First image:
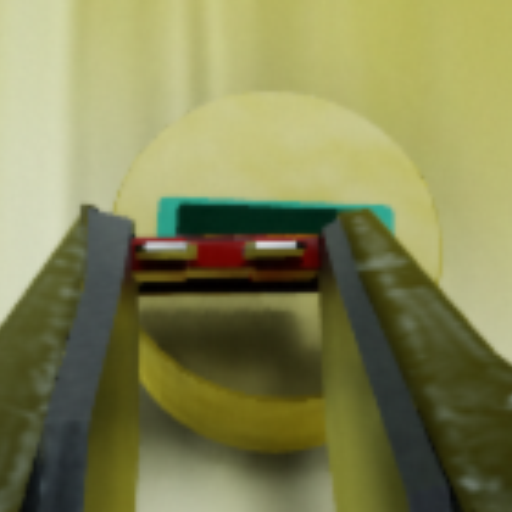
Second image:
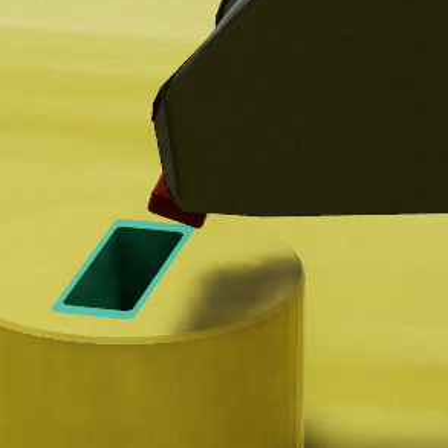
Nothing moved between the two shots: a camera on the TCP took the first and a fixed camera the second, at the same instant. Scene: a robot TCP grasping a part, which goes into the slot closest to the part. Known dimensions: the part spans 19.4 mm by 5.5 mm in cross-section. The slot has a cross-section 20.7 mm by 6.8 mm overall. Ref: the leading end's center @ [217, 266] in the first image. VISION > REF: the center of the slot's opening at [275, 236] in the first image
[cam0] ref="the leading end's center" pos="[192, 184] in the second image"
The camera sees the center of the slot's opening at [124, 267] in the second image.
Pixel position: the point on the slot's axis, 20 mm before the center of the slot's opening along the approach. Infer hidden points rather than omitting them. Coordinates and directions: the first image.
[283, 154]
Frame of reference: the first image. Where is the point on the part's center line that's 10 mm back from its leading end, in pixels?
[219, 256]
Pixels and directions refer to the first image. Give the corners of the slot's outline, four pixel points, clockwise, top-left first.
[177, 202], [374, 210], [375, 271], [174, 263]
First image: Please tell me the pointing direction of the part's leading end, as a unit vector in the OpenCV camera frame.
[0.05, 0.25, 0.97]
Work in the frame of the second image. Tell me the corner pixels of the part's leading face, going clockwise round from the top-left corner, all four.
[184, 138], [238, 157], [200, 231], [144, 212]
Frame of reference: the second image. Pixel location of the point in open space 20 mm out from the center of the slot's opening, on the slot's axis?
[123, 72]
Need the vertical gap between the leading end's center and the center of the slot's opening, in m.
0.0117
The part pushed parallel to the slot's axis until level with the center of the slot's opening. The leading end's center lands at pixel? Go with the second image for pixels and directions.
[192, 298]
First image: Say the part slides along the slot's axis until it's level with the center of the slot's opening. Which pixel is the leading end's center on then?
[216, 308]
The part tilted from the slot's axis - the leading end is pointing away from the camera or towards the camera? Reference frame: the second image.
away
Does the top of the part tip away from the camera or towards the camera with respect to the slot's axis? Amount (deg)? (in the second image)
3.5° towards
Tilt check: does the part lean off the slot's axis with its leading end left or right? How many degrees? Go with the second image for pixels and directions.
16.1° left
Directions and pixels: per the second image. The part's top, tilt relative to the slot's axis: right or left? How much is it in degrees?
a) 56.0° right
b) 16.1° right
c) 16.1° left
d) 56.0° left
b
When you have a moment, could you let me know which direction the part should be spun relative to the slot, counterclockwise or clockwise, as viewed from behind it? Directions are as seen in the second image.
Clockwise
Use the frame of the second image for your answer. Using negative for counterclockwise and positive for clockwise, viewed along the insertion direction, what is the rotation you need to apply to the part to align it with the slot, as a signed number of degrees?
+3.5°
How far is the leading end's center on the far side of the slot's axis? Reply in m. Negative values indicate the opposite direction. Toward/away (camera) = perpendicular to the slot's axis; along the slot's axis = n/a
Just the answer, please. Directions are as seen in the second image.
-0.0077
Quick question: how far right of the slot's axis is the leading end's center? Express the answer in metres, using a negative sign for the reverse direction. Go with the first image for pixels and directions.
-0.0055
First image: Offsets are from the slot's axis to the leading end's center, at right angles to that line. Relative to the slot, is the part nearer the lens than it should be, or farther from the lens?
Nearer
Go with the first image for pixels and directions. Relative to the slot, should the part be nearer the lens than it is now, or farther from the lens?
Farther
